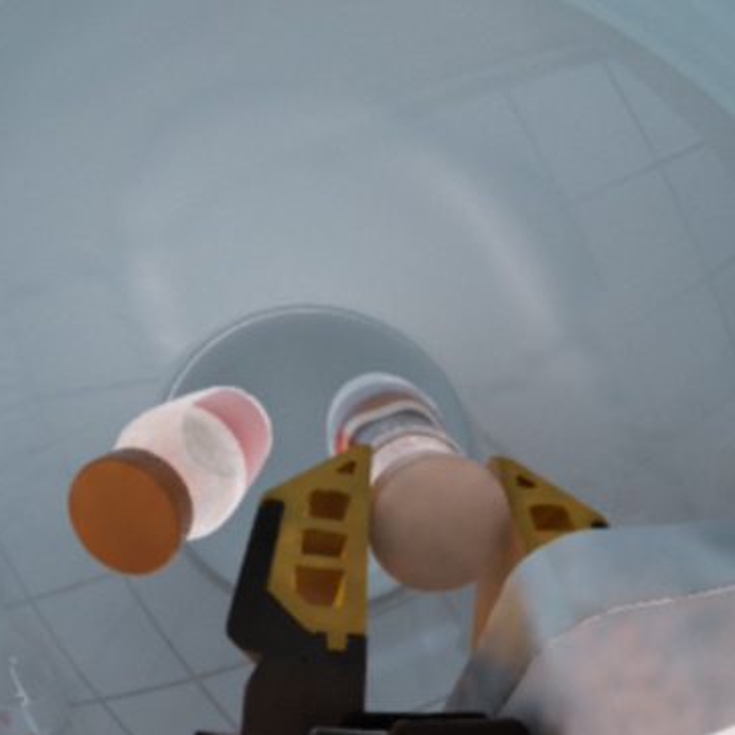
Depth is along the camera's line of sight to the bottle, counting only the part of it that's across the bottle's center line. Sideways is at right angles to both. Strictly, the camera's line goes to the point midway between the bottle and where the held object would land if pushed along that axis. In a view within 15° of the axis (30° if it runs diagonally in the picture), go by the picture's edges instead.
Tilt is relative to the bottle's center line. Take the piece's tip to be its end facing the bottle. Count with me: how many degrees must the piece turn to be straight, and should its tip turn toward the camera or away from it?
6.7 degrees, toward the camera.

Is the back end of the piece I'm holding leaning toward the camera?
Yes.

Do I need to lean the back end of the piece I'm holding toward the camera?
No.
